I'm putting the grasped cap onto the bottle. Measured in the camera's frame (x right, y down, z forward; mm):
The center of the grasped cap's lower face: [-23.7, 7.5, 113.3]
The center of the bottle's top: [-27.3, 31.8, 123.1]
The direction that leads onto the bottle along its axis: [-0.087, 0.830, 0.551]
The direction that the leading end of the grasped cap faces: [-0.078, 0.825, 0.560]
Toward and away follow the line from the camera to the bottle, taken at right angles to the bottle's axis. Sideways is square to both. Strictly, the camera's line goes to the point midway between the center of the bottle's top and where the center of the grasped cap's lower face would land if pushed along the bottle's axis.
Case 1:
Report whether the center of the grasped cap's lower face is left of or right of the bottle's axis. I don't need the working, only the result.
right
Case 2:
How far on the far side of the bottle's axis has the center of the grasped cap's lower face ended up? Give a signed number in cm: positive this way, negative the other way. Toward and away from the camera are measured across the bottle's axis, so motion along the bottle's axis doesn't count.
+0.49
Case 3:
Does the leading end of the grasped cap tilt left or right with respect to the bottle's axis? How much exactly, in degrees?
right, 1°
